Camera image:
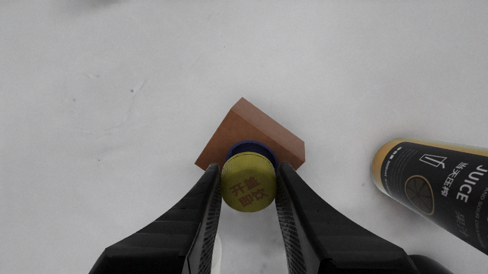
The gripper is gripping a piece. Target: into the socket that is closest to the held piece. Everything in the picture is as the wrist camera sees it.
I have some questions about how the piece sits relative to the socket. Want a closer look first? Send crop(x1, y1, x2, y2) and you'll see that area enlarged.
crop(190, 110, 310, 230)
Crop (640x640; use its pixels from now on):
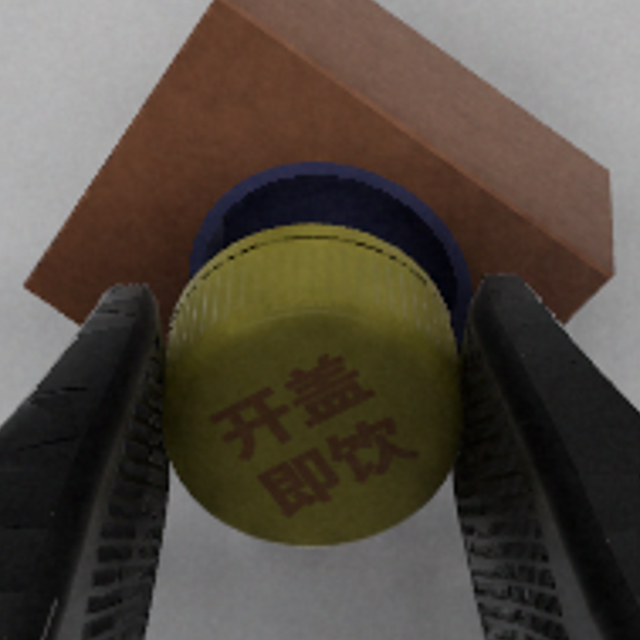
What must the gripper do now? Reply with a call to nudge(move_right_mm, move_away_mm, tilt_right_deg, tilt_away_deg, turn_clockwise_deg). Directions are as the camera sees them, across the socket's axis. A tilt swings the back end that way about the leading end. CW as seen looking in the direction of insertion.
nudge(-0.4, 2.6, -12, 4, 0)
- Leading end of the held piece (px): (310, 347)
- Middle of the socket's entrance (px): (327, 292)
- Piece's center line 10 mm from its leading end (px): (312, 402)
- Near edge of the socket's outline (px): (368, 184)
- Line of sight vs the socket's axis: 33°
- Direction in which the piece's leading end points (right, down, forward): [0.00, -0.40, 0.92]
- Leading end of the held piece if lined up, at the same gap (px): (300, 363)
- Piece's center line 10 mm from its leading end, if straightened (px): (290, 401)
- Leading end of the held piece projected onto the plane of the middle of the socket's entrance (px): (337, 276)
